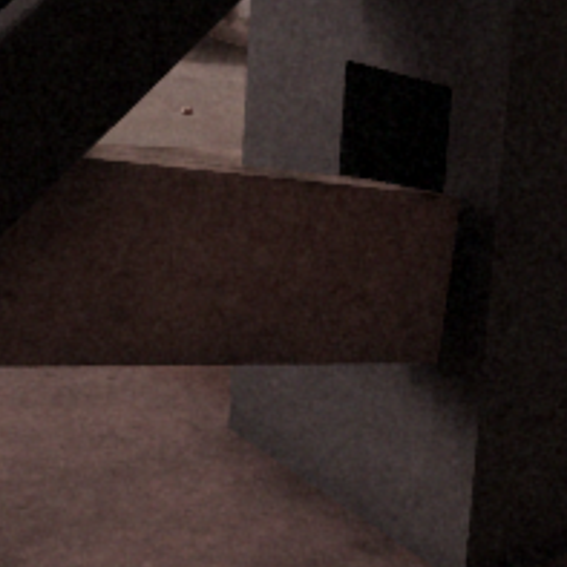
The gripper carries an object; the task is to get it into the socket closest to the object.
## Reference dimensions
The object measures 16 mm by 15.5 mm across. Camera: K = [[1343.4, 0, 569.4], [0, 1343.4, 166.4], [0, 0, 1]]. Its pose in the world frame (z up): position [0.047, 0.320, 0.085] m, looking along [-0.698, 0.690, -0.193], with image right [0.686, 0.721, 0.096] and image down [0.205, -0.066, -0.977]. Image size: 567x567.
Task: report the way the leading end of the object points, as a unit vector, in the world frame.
[0.02, 0.99, -0.16]
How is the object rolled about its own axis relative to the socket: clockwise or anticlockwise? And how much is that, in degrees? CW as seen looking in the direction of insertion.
6° anticlockwise
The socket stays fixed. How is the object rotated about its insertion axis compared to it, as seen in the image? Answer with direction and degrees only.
counterclockwise 6 degrees
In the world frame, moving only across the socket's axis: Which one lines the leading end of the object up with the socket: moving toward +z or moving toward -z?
+z
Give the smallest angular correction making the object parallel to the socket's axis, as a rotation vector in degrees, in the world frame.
[9, 0, 1]
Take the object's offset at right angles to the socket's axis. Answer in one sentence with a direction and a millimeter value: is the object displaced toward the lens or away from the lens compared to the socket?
It is displaced 2.9 mm toward the lens.
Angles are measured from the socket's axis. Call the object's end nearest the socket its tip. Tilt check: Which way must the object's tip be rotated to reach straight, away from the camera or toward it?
The tip must be rotated 2° toward the camera.
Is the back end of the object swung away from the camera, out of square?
No
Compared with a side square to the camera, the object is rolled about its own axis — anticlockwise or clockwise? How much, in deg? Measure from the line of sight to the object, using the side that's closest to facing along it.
7° clockwise
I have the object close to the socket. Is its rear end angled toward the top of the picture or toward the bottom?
Top
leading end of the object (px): (401, 267)
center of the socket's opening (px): (390, 157)
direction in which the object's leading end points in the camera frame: [0.71, 0.10, 0.70]
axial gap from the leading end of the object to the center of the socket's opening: 2.3 mm
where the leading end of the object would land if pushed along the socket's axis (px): (420, 264)
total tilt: 9°
